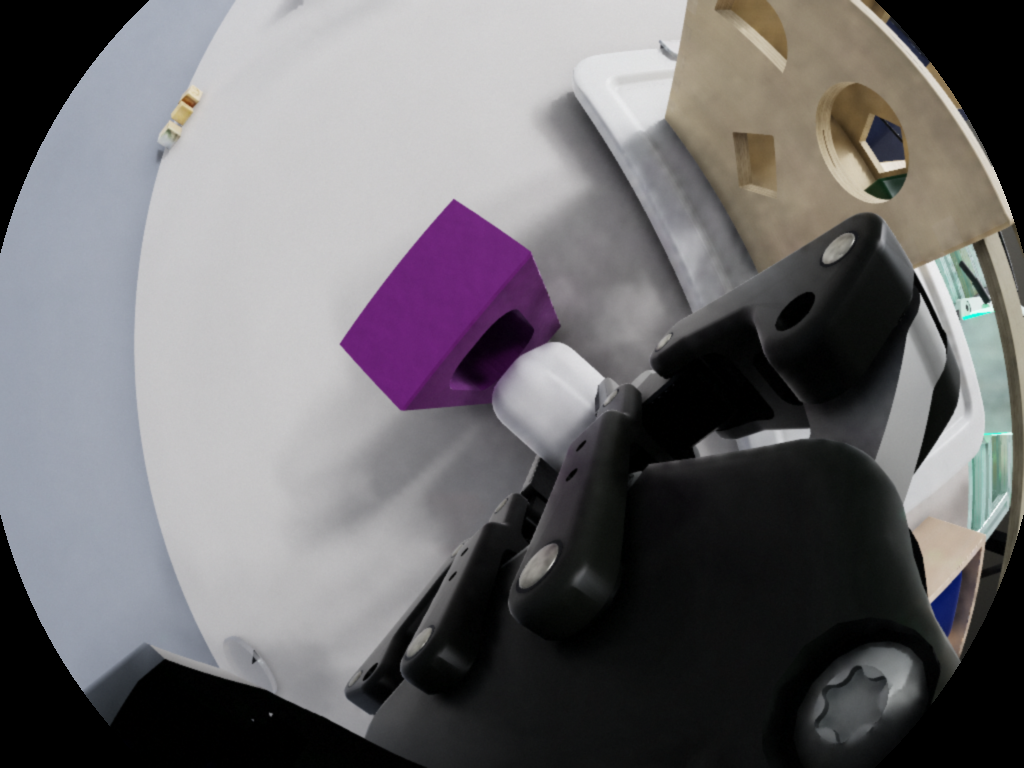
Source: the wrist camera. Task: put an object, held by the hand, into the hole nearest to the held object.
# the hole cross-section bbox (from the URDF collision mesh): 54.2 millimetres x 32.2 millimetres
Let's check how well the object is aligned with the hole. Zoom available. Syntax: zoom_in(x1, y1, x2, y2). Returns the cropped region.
zoom_in(410, 230, 650, 470)
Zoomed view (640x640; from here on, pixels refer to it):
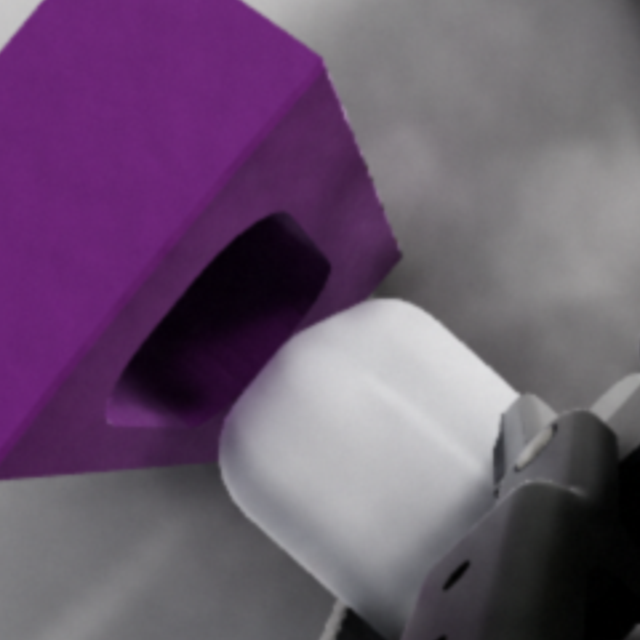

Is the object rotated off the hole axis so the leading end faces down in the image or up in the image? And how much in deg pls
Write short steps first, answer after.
Leading end at [290, 355]
30 mm back along its center line: [447, 495]
If it were straight, that would be at [450, 494]
The difference has a component of 2.8 px down in the image
At about 7.11 px/mm, that's 2.8 / 7.11 = 0.4 mm
Its rear end leans asin(0.4 / 30) = 1° that way, so its leading end points up in the image
Final answer: 1° up

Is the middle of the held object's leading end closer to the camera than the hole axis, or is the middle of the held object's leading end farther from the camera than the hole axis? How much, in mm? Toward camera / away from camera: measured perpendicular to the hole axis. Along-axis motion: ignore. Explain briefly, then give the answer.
Leading end at [290, 355], hole at [233, 334]
Gap along the axis ≈ 5.1 mm
Pushed straight in, it lands at [264, 332]
Its miss has a component of 21.7 px farther from the camera
Scale that way ≈ 1.74 px/mm
Offset = 21.7 / 1.74 = 12.5 mm
Final answer: 12.5 mm farther

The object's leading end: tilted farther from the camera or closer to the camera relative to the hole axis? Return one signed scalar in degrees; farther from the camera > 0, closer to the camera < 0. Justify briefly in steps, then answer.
If it were straight, the object would be seen about 79° from end-on
It's seen about 84° from end-on
Its rear end leans 84 - 79 = 5° farther from the camera, so its leading end points closer to the camera
Final answer: -5

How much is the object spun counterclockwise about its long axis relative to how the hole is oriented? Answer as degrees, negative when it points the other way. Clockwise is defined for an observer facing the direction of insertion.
13

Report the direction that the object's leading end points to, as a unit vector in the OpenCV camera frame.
[-0.74, -0.67, 0.08]
